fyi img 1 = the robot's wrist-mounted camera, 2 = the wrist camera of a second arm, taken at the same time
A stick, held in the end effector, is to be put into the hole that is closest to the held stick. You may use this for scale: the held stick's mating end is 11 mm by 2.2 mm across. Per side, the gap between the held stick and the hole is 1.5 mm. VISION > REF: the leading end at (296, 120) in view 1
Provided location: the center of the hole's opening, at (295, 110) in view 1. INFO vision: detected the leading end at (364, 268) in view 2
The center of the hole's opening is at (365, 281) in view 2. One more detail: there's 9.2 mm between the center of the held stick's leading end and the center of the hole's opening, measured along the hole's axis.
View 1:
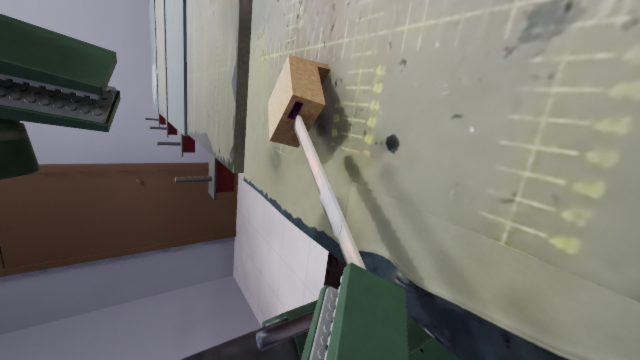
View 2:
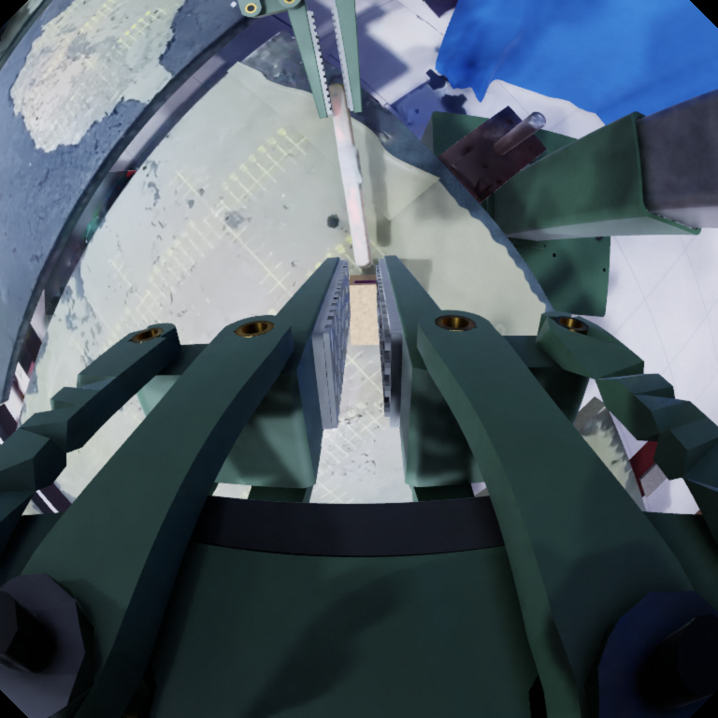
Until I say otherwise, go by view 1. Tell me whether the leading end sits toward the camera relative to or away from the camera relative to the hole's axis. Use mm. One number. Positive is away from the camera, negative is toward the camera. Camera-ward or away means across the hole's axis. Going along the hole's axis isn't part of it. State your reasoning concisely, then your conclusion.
View 1: leading end at (296, 120), hole at (295, 110)
View 2: leading end at (364, 268), hole at (365, 281)
Let g be the gap along the axis, d the offset away from view 1's camera, and s the offset to the right in view 1
s ≈ 0.1 mm
In view 1 it looks 5.7 mm out along the axis: 0.65 g + 0.76 d = 5.7
In view 2 it looks 8.7 mm out along the axis: 0.95 g + 0.14 d + 0.27 s = 8.7
Solving: g = 9.2 mm, d = -0.4 mm
So: -0.4
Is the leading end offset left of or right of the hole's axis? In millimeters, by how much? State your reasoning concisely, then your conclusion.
Leading end at (296, 120), hole at (295, 110)
Gap along the axis ≈ 9.2 mm
Pushed straight in, it lands at (295, 110)
Its miss has a component of 0.1 px right
Scale that way ≈ 1.57 px/mm
Offset = 0.1 / 1.57 = 0.1 mm
So: right, 0.1 mm
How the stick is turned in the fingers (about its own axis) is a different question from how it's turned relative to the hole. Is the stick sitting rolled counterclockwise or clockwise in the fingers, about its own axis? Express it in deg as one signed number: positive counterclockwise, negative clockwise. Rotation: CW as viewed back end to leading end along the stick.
11
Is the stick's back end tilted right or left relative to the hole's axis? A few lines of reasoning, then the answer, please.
Leading end at (296, 120)
50 mm back along its center line: (321, 182)
If it were straight, that would be at (303, 187)
The difference has a component of 18.3 px right
At about 1.95 px/mm, that's 18.3 / 1.95 = 9.4 mm
Its back end leans asin(9.4 / 50) = 11° that way, so its leading end points left
So: right
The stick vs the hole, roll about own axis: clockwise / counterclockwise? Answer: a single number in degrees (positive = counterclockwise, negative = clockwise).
12
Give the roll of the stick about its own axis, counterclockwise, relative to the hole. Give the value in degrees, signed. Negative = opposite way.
12
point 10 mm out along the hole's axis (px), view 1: (296, 121)
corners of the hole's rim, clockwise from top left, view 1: (295, 101), (303, 103), (294, 119), (287, 117)
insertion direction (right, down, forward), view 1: [-0.13, -0.82, 0.56]
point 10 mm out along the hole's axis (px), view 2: (365, 266)
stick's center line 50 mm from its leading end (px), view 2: (353, 190)
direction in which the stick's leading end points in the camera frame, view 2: [0.14, 0.92, 0.37]
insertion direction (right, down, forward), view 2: [0.04, 0.86, 0.52]
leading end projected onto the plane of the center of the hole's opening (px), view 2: (365, 281)
